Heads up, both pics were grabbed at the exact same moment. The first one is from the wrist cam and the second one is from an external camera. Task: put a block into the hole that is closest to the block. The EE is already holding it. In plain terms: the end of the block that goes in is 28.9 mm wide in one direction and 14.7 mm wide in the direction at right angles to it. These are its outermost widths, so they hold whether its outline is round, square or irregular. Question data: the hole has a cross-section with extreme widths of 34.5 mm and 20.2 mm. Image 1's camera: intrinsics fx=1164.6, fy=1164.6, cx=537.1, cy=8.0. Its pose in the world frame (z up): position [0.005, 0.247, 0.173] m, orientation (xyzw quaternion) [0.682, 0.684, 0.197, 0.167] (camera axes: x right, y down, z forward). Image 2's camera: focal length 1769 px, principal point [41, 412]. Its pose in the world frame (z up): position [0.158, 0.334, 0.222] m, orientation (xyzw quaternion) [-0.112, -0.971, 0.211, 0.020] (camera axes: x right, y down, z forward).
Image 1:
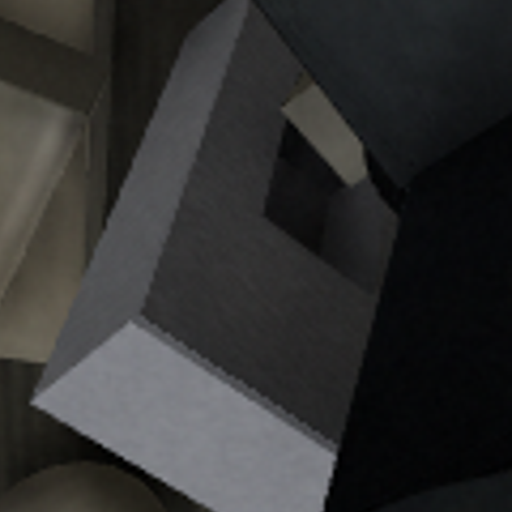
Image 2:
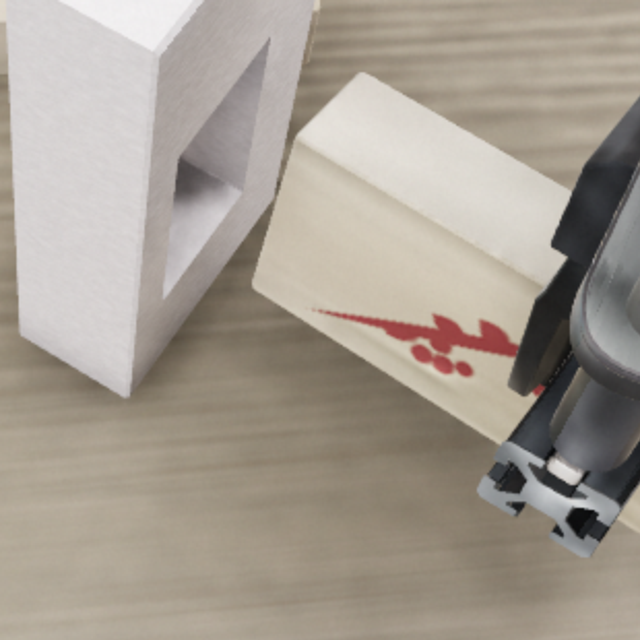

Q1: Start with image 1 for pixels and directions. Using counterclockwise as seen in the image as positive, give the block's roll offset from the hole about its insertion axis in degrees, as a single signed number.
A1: -11.4

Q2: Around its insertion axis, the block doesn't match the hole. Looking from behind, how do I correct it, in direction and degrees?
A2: Counter-clockwise by 11.4°

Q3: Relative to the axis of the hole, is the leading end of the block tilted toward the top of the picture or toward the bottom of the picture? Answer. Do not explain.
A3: Up

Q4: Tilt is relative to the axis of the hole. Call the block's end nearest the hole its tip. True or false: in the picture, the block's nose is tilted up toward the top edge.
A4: True
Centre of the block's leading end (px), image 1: [341, 102]
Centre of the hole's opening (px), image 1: [333, 178]
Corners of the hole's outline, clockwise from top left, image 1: [298, 72], [390, 147], [373, 298], [262, 215]
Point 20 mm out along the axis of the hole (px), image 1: [430, 100]
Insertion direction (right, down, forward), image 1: [-0.74, 0.59, 0.31]
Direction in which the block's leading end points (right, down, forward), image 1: [-0.79, 0.54, 0.31]
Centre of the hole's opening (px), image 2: [213, 176]
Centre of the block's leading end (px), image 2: [302, 182]
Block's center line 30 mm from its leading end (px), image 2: [509, 308]
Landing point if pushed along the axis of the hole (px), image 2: [241, 149]
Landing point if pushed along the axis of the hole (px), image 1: [299, 136]
